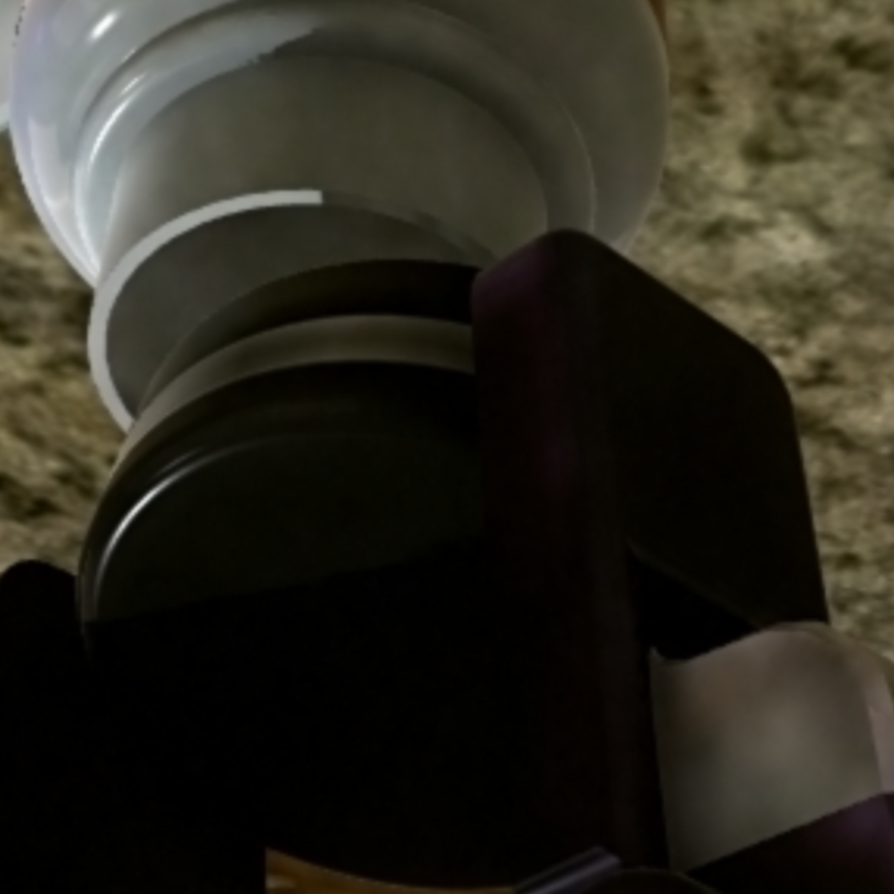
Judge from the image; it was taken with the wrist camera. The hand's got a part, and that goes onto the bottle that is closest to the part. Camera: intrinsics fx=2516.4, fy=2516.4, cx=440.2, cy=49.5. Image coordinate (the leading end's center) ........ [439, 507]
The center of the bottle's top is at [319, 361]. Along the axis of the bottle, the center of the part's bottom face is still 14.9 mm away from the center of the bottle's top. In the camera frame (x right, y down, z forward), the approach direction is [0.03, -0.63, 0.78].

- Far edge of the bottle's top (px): [312, 514]
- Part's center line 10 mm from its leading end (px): [411, 620]
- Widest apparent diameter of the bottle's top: 461 px
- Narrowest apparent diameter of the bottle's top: 320 px
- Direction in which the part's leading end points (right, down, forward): [0.17, -0.53, 0.83]
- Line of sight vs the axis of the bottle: 46 degrees
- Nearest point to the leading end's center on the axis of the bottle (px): [303, 530]
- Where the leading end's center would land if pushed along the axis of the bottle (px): [445, 338]
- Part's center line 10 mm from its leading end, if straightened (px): [434, 635]
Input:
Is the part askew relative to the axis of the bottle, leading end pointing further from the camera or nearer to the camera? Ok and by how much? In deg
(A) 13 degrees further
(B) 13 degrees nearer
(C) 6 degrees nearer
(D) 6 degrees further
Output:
D
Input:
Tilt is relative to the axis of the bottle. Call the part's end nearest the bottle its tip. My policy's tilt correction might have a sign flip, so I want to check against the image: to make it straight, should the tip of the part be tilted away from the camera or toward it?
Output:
The tip should be tilted toward the camera.
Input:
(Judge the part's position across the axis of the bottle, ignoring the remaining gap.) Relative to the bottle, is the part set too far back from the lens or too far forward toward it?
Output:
Too far forward toward the lens, 3.0 mm.
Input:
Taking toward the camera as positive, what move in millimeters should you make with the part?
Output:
-3.0 mm
